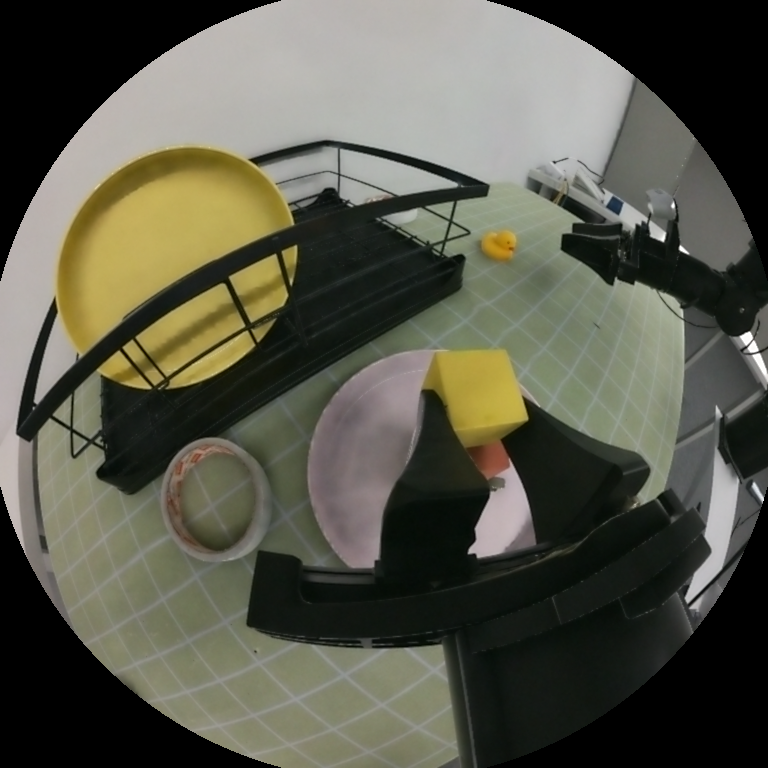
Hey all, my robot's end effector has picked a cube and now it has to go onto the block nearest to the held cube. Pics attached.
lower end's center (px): (458, 415)
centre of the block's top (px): (476, 437)
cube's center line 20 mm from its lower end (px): (471, 399)
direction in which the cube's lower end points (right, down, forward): [-0.05, 0.45, 0.89]
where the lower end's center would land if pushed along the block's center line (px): (455, 419)
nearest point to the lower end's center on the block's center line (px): (479, 434)
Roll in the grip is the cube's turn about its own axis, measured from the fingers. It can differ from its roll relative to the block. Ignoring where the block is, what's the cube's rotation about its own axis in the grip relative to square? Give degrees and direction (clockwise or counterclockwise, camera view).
6° counterclockwise
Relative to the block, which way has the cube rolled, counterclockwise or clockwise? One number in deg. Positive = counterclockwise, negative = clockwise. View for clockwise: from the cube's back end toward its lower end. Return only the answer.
5
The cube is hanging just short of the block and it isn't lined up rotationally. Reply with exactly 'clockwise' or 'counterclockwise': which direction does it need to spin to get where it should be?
clockwise
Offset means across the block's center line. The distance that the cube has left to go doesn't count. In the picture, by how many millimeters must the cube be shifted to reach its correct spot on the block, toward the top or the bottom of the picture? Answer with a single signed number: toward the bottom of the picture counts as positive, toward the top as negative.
+10 mm
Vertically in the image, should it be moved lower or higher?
Lower
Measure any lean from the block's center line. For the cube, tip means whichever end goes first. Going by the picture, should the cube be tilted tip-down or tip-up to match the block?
tip-down
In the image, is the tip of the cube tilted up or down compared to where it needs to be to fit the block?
up
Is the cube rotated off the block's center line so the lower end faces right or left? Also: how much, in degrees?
1° left
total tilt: 3°
